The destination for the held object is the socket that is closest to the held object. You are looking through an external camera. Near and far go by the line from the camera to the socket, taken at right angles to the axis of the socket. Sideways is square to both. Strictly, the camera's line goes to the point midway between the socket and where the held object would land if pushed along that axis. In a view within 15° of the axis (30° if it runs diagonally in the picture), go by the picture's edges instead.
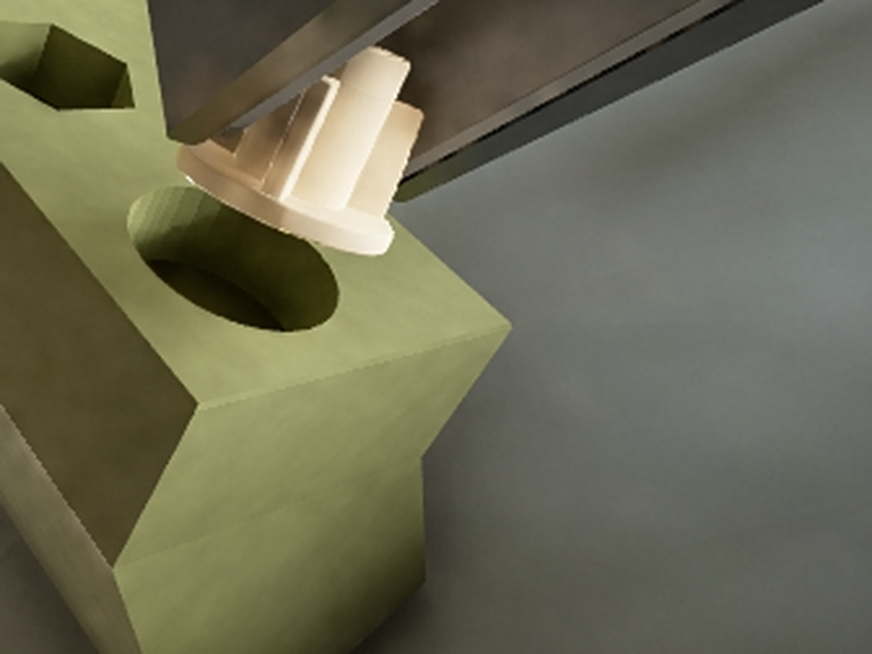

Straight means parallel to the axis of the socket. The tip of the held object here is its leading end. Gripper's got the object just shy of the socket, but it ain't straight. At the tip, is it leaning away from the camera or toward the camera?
Toward
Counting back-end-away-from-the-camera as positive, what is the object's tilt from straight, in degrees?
17 degrees
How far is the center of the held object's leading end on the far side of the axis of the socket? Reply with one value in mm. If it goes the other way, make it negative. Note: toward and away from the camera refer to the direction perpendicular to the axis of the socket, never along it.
-1.6
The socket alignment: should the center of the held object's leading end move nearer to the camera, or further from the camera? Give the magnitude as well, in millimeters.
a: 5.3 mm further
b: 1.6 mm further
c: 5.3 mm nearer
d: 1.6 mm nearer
b
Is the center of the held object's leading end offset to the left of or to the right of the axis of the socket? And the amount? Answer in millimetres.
right, 1.8 mm
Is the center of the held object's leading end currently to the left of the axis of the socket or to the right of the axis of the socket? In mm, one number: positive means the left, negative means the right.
-1.8
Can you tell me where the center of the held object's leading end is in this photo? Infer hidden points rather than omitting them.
x=278, y=204
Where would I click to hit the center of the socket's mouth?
x=234, y=254
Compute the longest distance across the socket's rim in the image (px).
228 px
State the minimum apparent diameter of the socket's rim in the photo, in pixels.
115 px
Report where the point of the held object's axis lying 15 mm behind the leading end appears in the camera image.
x=338, y=71
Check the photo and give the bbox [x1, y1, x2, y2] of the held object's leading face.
[172, 157, 384, 257]
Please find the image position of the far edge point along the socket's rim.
x=259, y=207
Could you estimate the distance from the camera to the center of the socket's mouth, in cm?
12.3 cm
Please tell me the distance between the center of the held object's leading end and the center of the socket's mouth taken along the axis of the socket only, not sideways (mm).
8.7 mm
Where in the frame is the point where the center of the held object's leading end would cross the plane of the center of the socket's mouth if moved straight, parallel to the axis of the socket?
x=245, y=268
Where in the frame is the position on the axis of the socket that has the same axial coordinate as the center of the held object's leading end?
x=266, y=191
